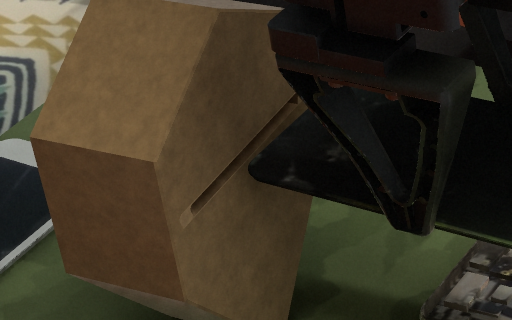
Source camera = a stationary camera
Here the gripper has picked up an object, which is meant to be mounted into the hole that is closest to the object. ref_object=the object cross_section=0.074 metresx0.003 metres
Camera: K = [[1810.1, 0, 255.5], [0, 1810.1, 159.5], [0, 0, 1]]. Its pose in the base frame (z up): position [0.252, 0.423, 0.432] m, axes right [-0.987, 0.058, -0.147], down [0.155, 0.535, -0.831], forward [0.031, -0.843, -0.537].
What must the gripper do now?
Swing the object's tail end 3° toward the top of the picture and 4° away from the viewer, pivoting on its leading end. Move the object 14.2 mm toward the bottom of the picture and 26.9 mm toward the viewer. Then slide it straight in.
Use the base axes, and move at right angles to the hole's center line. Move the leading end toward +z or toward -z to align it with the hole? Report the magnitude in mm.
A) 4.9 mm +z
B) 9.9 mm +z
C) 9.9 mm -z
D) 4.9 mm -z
A
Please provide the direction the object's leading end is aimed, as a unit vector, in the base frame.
[0.78, -0.62, 0.00]
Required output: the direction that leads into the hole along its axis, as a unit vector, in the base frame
[0.83, -0.55, 0.00]
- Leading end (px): (296, 121)
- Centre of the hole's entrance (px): (246, 152)
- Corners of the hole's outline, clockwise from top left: (296, 91), (298, 103), (192, 218), (189, 206)
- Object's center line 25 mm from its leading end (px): (353, 135)
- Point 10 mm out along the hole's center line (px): (270, 157)
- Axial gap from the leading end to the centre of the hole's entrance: 2.8 mm
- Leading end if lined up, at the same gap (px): (253, 153)
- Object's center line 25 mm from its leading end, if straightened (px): (355, 132)
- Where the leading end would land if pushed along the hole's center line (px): (289, 120)
